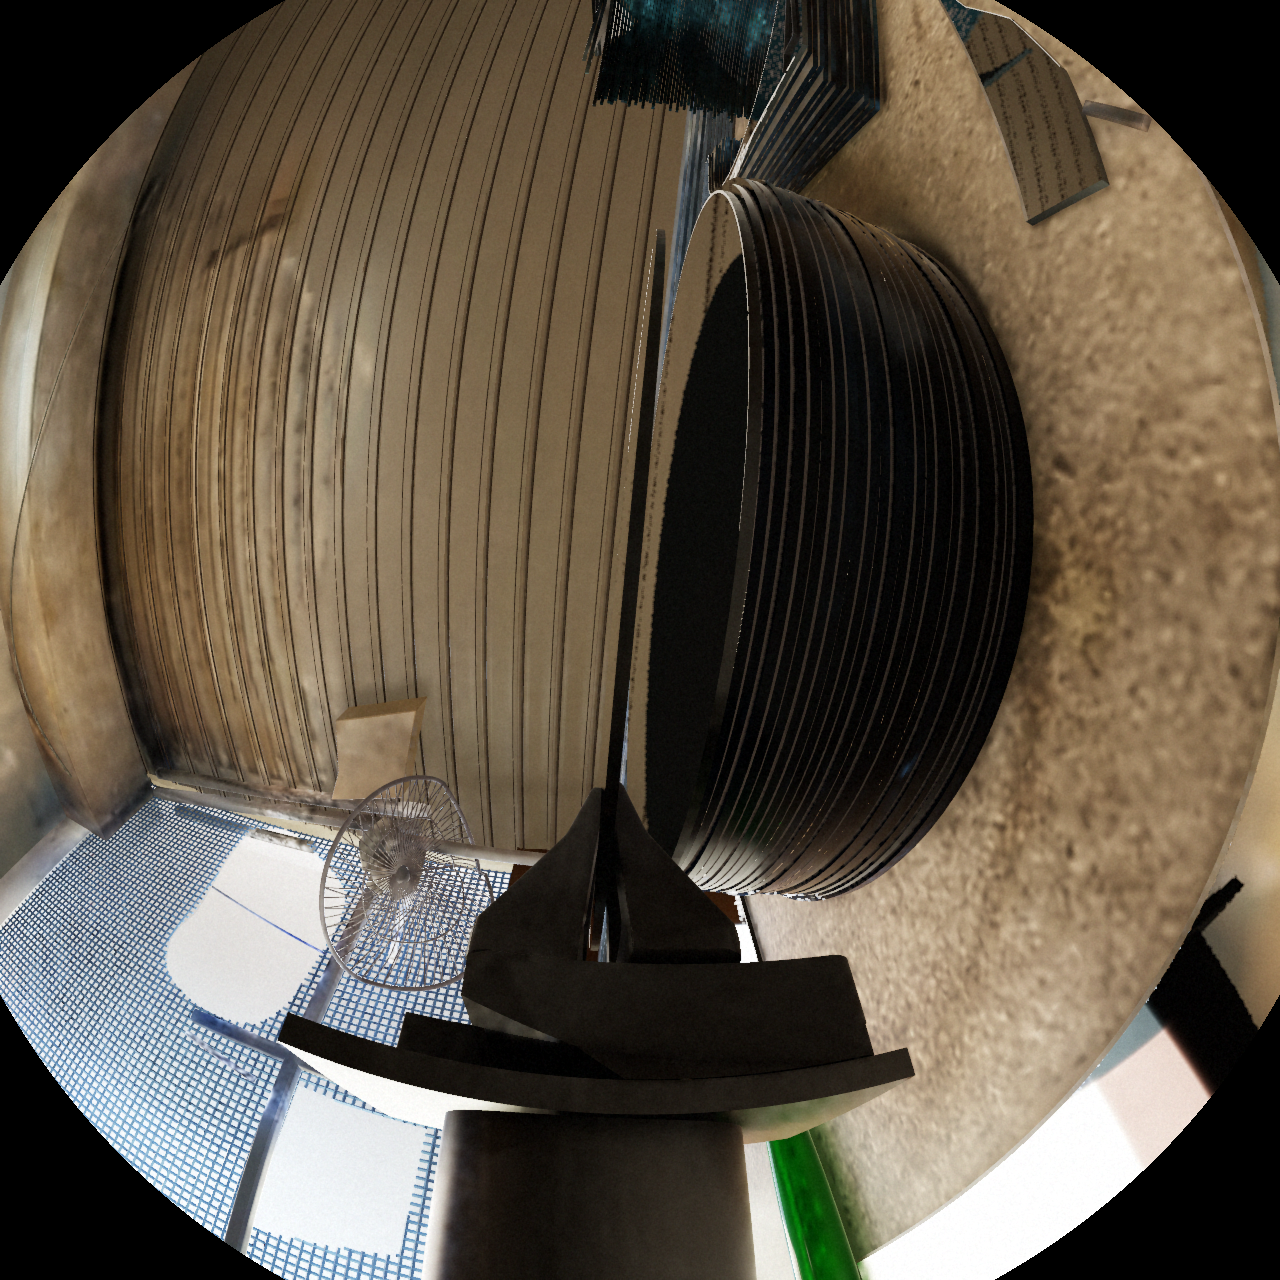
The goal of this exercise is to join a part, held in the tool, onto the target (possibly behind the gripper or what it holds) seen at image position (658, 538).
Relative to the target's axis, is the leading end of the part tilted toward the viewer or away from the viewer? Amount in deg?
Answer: 0°
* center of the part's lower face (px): [621, 589]
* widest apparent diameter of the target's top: 707 px
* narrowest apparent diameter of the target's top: 95 px
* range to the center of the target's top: 24.1 cm
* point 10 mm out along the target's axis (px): [637, 536]
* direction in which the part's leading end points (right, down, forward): [0.99, 0.09, 0.06]
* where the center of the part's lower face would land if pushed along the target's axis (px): [653, 592]
